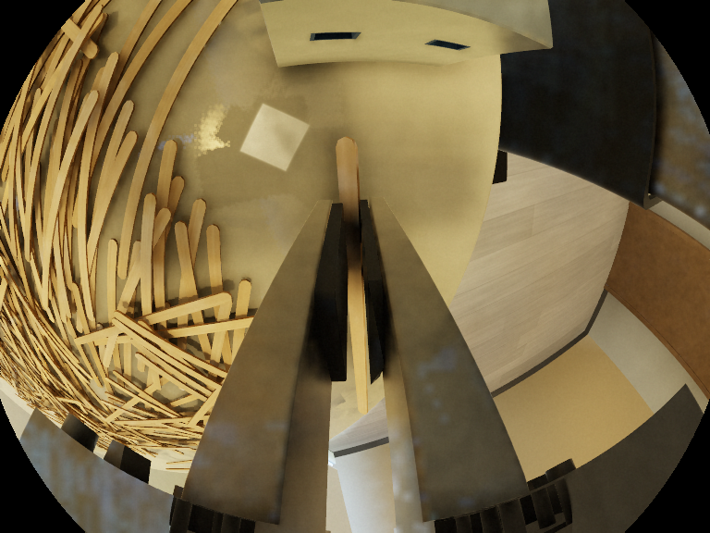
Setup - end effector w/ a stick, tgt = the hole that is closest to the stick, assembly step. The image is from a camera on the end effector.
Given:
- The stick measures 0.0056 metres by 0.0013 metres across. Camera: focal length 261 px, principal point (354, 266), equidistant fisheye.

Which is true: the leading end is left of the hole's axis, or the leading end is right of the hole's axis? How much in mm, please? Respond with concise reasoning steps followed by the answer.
Leading end at (345, 136), hole at (334, 35)
Gap along the axis ≈ 26.9 mm
Pushed straight in, it lands at (338, 36)
Its miss has a component of 3.9 px right
Scale that way ≈ 4.18 px/mm
Offset = 3.9 / 4.18 = 0.9 mm
Answer: Right, 0.9 mm

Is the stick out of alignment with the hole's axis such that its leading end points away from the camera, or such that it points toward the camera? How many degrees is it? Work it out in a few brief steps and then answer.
If it were straight, the stick would be seen about 94° from end-on
It's seen about 94° from end-on
Its tail end leans 94 - 94 = 0°
Answer: 0°

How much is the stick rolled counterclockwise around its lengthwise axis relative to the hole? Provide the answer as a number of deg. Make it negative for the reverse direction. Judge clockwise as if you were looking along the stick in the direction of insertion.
38

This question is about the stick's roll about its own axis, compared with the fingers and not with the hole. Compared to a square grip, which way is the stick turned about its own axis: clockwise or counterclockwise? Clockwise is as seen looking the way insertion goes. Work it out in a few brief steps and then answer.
Across its leading end, its midline runs from (338, 136) to (353, 136)
Square in the fingers, that would run from (336, 137) to (354, 136)
So it's rolled about 27° counterclockwise
Answer: Counterclockwise

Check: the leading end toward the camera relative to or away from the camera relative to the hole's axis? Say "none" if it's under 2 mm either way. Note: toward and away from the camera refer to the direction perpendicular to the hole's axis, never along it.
none

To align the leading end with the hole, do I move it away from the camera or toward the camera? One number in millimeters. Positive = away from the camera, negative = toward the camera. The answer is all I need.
-0.9

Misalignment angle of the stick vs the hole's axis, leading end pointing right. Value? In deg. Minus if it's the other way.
1

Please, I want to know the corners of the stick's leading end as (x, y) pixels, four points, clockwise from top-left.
(336, 137), (339, 136), (355, 136), (352, 136)

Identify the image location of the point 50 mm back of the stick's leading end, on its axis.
(355, 295)

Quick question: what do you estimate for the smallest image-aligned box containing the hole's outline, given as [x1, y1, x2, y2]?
[313, 32, 356, 40]

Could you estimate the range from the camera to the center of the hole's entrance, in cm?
7.1 cm

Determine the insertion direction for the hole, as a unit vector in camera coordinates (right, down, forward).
[-0.06, -0.84, -0.54]

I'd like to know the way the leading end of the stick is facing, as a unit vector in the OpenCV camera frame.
[-0.05, -0.85, -0.53]

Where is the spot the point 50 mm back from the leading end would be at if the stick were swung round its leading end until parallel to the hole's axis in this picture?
(357, 294)

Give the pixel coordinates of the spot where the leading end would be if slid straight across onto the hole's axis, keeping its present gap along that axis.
(342, 137)
